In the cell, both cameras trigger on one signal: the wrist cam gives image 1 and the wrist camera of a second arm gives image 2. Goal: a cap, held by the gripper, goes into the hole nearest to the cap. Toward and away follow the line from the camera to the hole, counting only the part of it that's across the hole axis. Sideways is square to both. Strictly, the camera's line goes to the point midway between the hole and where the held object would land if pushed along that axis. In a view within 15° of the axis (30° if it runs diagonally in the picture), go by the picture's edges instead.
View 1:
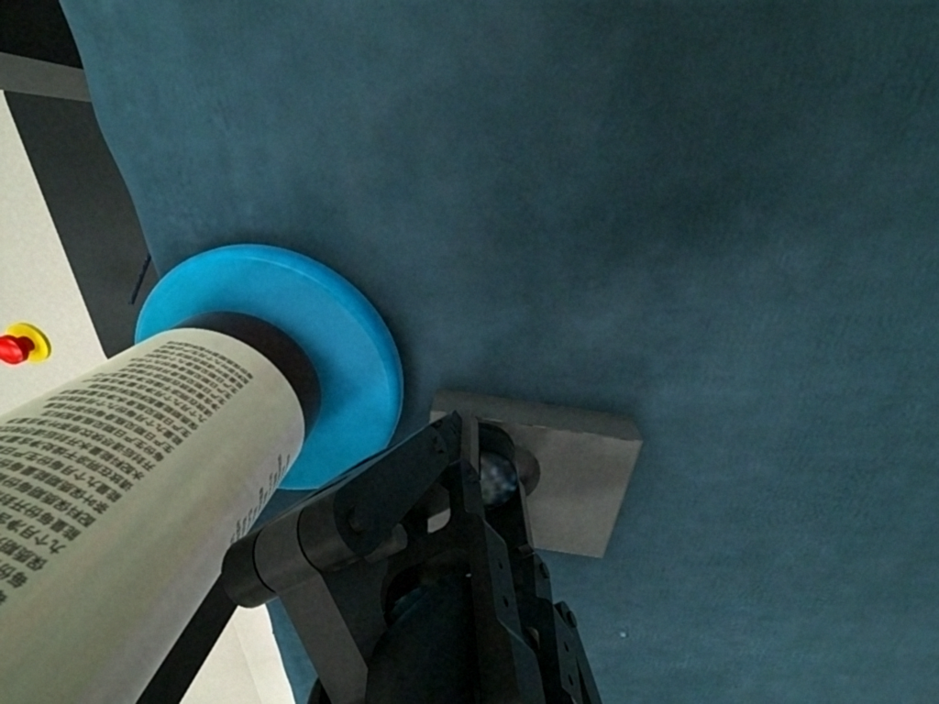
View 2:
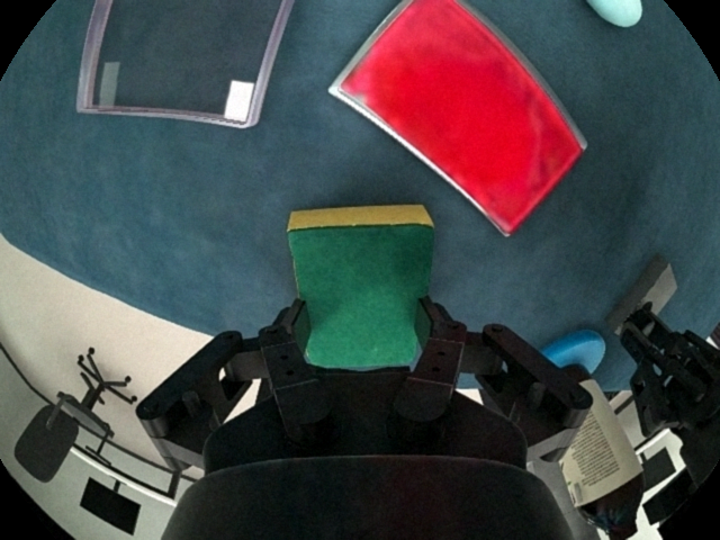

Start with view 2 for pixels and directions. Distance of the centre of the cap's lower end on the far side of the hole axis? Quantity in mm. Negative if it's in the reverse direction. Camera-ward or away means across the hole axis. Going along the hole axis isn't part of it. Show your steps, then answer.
View 2: leading end at (633, 320), hole at (642, 314)
View 1: leading end at (479, 451), hole at (502, 474)
Let g be the gap along the axis, d the offset away from view 2's camera, and s the offset downward in view 2
s ≈ 11.1 mm
In view 2 it looks -2.7 mm out along the axis: 0.93 g + 0.36 d - 0.01 s = -2.7
In view 1 it looks -8.6 mm out along the axis: 0.63 g + 0.77 d - 0.09 s = -8.6
Solving: g = 1.5 mm, d = -11.1 mm
Answer: -11.1
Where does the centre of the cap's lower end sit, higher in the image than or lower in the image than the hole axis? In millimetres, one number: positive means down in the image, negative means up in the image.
11.1
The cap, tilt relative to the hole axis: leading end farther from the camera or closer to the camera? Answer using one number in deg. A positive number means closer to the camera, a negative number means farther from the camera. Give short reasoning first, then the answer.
If it were straight, the cap would be seen about 68° from end-on
It's seen about 69° from end-on
Its back end leans 69 - 68 = 1° farther from the camera, so its leading end points closer to the camera
Answer: 1
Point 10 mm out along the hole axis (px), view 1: (502, 489)
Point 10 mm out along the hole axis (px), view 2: (648, 320)
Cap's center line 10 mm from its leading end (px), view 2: (639, 327)
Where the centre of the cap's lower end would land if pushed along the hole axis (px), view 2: (633, 319)
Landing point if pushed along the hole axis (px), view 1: (479, 449)
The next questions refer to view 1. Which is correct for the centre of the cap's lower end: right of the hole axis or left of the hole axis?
Left
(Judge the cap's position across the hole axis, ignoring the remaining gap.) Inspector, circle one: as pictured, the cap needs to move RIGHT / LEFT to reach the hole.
Right
